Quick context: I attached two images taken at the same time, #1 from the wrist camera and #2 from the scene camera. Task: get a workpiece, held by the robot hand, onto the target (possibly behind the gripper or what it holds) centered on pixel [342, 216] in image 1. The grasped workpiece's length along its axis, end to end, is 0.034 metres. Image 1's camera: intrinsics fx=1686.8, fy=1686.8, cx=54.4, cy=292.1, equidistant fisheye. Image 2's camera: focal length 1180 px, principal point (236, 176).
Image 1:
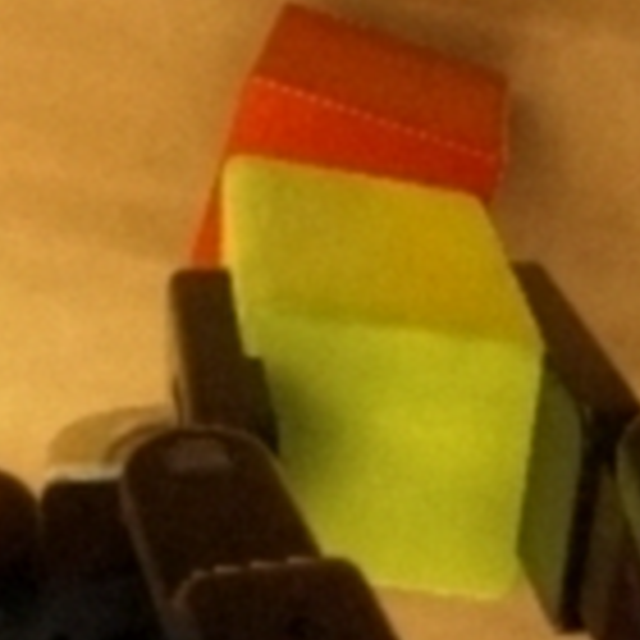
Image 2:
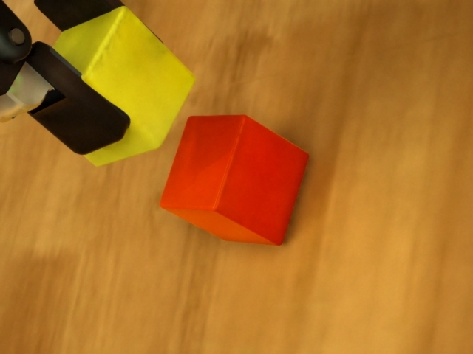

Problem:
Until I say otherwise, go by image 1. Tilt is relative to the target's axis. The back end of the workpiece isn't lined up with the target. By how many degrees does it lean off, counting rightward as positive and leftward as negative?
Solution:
+14°
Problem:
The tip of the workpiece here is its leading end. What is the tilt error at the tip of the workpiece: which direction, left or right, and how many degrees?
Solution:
Left, 14°
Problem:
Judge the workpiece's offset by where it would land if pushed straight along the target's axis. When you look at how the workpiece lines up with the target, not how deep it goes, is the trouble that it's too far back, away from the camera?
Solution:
No
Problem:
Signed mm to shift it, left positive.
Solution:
3.0 mm
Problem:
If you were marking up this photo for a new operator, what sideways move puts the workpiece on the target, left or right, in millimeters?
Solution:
Left, 3.0 mm
